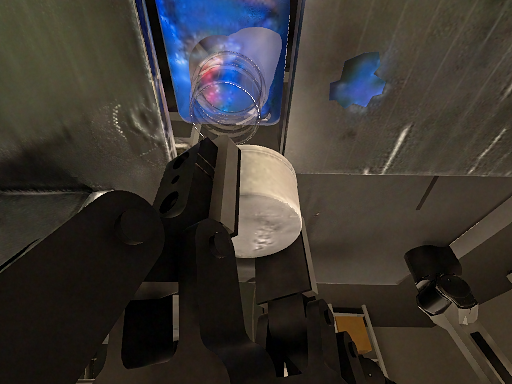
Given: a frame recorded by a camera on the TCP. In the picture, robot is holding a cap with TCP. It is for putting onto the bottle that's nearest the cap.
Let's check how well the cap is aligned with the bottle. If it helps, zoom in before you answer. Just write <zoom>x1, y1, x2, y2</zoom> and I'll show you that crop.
<zoom>80, 10, 360, 290</zoom>
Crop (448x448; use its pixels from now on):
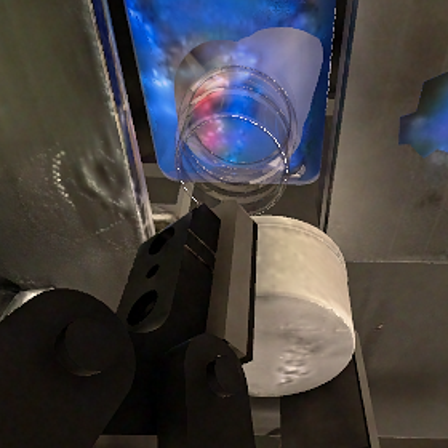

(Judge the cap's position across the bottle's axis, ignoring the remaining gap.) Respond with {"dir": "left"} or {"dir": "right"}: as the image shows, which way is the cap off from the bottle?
{"dir": "right"}

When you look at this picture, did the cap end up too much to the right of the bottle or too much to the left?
right

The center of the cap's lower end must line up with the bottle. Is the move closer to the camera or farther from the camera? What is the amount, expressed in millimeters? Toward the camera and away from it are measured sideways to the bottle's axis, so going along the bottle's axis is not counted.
11.4 mm closer

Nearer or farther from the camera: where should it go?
nearer

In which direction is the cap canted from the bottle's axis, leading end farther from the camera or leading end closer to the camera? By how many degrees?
0.6 degrees closer

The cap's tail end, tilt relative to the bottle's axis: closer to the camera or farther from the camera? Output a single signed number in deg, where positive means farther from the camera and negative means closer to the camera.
0.6

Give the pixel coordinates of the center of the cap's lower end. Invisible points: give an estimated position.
(266, 279)

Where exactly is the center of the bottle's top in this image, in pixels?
(233, 172)

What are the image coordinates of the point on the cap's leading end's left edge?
(186, 276)

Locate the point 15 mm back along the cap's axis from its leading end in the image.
(267, 324)

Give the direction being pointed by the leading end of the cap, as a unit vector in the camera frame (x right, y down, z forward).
[-0.03, -0.73, 0.68]

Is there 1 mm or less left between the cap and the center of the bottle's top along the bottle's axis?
No

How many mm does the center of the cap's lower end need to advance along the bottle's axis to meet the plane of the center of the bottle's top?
32.2 mm

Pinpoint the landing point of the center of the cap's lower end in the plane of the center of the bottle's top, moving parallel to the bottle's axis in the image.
(265, 206)
